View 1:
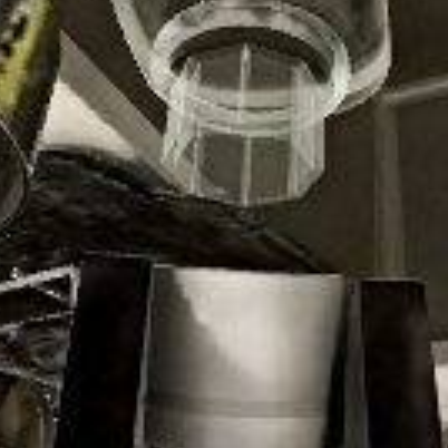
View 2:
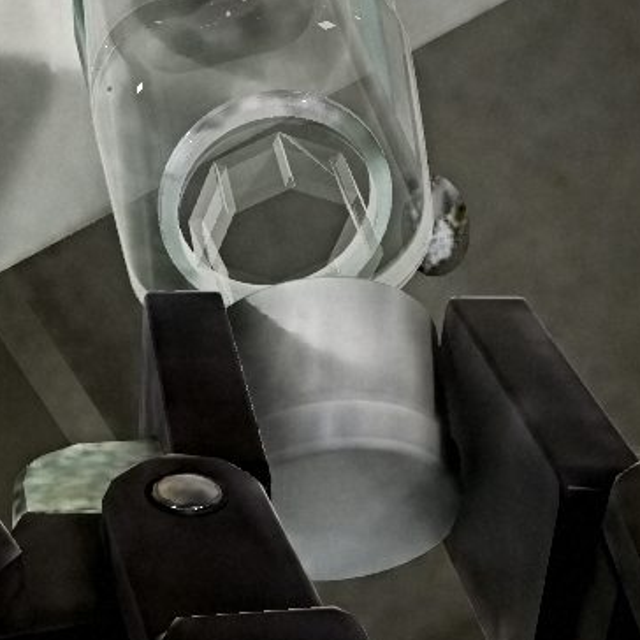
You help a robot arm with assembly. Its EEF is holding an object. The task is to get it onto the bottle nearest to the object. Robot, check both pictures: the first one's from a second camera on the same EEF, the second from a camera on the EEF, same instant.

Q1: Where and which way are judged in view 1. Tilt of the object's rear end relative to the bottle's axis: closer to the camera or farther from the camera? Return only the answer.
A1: farther
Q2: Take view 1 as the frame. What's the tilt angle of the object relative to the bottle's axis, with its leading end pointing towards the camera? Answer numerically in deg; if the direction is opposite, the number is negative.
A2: 24
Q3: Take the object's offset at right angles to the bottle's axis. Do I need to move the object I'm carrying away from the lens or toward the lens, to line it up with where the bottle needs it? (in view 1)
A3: I need to move it toward the lens.
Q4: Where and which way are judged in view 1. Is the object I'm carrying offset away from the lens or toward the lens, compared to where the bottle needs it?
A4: It's offset away from the lens.
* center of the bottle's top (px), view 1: (242, 168)
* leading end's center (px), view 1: (246, 272)
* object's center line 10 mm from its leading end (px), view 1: (241, 362)
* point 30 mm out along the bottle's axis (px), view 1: (223, 432)
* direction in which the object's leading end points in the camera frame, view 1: [0.05, -0.95, 0.31]
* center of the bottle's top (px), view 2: (289, 260)
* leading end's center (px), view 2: (312, 352)
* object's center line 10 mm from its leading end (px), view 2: (323, 438)
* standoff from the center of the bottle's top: 11 mm
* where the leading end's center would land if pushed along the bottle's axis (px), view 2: (299, 302)
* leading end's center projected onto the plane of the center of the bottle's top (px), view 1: (251, 189)
